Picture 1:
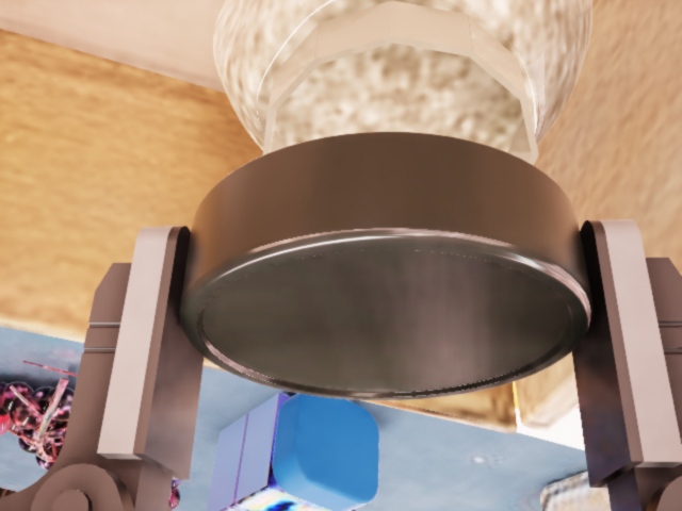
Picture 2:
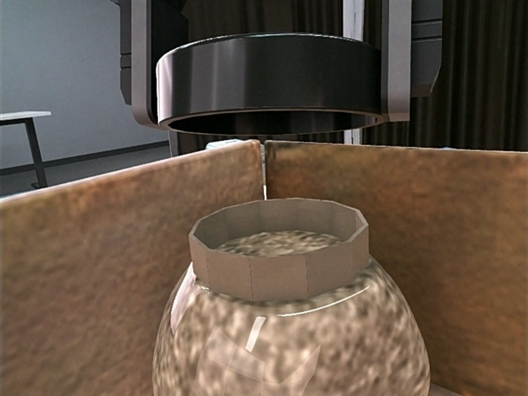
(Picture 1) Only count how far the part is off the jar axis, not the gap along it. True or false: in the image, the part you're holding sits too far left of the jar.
True
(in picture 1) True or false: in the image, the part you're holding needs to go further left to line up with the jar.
False
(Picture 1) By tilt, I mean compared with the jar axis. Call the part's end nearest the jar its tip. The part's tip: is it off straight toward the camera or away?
Toward, by 13°.
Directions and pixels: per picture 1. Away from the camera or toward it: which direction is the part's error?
Toward the camera.
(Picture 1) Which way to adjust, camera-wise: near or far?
Far.
